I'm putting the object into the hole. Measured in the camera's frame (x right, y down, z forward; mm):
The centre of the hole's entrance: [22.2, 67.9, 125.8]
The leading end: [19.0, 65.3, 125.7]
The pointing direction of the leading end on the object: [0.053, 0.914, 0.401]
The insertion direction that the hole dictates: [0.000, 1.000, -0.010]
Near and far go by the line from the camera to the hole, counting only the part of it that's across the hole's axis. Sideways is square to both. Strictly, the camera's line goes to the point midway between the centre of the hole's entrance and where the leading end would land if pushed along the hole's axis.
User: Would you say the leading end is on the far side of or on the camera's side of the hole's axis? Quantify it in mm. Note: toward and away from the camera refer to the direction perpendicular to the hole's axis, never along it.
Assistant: camera's side, 0.6 mm

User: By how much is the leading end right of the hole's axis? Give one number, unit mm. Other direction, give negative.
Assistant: -3.2

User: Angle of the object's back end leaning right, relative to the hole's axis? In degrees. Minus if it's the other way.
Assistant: 0.8

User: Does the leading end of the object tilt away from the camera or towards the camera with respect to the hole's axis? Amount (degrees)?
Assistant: away, 24.5°
